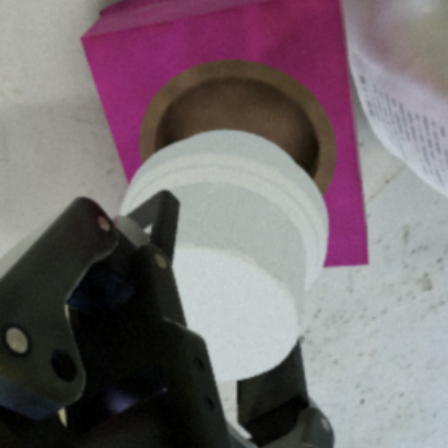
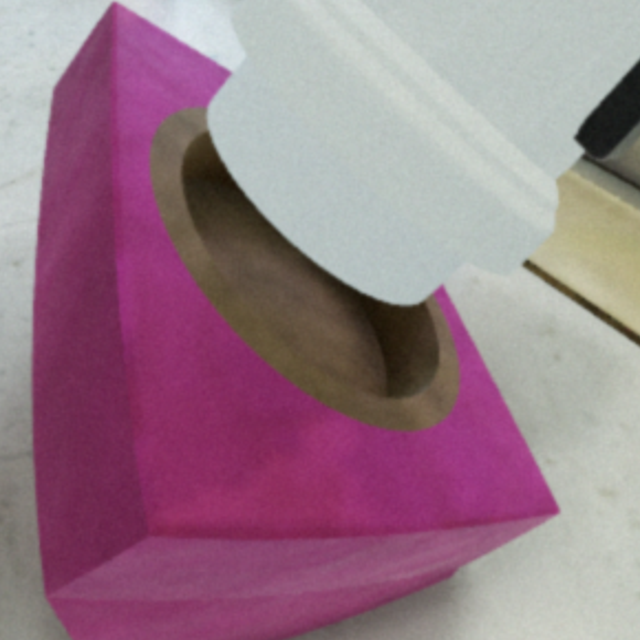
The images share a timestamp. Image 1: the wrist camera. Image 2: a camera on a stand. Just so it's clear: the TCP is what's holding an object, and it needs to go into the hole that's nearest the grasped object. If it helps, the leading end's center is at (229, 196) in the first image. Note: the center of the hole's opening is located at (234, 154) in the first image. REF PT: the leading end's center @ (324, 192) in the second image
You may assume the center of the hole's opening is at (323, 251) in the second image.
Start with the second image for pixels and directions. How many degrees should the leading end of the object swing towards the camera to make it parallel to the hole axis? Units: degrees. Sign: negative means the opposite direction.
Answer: -2
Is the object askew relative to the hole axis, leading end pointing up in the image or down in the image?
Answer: down
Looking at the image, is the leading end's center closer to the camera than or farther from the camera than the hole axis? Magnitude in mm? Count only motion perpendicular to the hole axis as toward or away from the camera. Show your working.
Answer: The second image: leading end at (324, 192), hole at (323, 251)
The first image: leading end at (229, 196), hole at (234, 154)
Let g be the gap along the axis, d the offset away from the second image's camera, and s the offset downward in the second image
s ≈ -7.8 mm
In the second image it looks 8.2 mm out along the axis: 0.91 g + 0.41 d + 0.02 s = 8.2
In the first image it looks 15.7 mm out along the axis: 0.5 g + 0.82 d - 0.27 s = 15.7
Solving: g = 2.4 mm, d = 15.1 mm
Answer: farther, 15.1 mm
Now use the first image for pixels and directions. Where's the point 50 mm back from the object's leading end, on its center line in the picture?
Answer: (209, 286)
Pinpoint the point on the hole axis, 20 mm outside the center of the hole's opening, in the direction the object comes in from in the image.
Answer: (226, 183)
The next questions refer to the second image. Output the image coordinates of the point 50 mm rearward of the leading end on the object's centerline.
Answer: (500, 5)
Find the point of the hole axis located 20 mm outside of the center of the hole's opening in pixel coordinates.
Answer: (402, 176)
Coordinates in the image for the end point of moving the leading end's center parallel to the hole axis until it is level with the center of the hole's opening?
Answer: (316, 200)
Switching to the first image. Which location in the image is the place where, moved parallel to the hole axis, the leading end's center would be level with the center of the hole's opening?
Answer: (230, 193)
